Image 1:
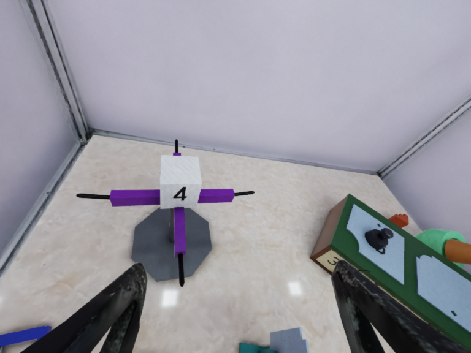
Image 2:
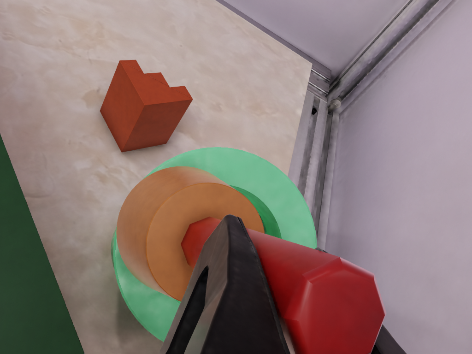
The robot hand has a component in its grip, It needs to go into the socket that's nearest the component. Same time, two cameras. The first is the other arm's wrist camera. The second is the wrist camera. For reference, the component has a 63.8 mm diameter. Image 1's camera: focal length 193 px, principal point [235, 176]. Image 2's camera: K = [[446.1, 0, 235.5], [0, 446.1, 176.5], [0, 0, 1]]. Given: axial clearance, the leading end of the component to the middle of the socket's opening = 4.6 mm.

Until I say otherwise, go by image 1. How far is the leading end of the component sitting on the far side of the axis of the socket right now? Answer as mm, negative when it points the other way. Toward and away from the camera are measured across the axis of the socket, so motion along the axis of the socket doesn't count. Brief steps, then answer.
Leading end at [451, 250], socket at [455, 250]
Gap along the axis ≈ 4.6 mm
Pushed straight in, it lands at [449, 250]
Its miss has a component of 6.0 px closer to the camera
Scale that way ≈ 0.27 px/mm
Offset = 6.0 / 0.27 = 22.2 mm
Answer: -22.2
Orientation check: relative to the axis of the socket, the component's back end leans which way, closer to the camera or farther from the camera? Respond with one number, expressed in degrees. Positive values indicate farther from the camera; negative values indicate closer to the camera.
8
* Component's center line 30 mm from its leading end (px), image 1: [467, 253]
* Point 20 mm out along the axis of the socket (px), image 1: [464, 252]
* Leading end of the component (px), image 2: [182, 230]
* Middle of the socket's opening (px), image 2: [219, 249]
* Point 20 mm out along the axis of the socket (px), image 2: [226, 252]
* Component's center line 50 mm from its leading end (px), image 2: [206, 243]
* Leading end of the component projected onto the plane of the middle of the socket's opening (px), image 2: [181, 229]
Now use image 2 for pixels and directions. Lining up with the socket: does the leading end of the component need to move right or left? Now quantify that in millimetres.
Right, 19.8 mm
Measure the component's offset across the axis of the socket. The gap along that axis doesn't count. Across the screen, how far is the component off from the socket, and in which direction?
19.8 mm to the left
